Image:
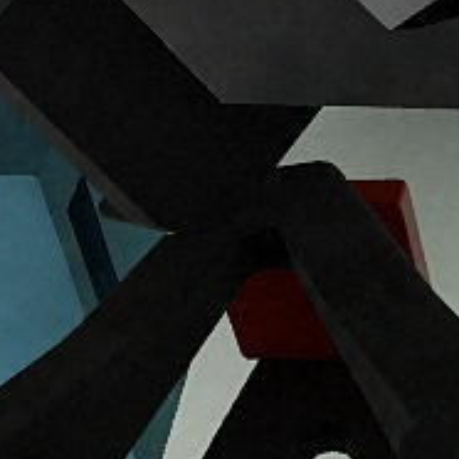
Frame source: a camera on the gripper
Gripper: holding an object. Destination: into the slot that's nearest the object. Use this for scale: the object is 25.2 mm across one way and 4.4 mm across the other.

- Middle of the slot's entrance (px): (102,273)
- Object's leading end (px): (221,274)
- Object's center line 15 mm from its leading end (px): (338,274)
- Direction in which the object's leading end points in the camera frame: [-0.93, 0.05, 0.37]
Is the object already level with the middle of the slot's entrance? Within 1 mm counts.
No
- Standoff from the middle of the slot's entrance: 17.2 mm
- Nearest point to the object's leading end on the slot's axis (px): (230,273)
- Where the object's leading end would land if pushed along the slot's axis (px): (90,275)
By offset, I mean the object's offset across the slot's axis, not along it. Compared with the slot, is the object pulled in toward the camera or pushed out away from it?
Pulled in
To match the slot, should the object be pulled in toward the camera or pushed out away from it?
Pushed out
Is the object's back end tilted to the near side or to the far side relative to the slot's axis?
Near side
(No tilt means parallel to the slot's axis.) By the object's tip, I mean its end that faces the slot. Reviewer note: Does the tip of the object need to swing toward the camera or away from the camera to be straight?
The tip needs to swing 5° toward the camera.
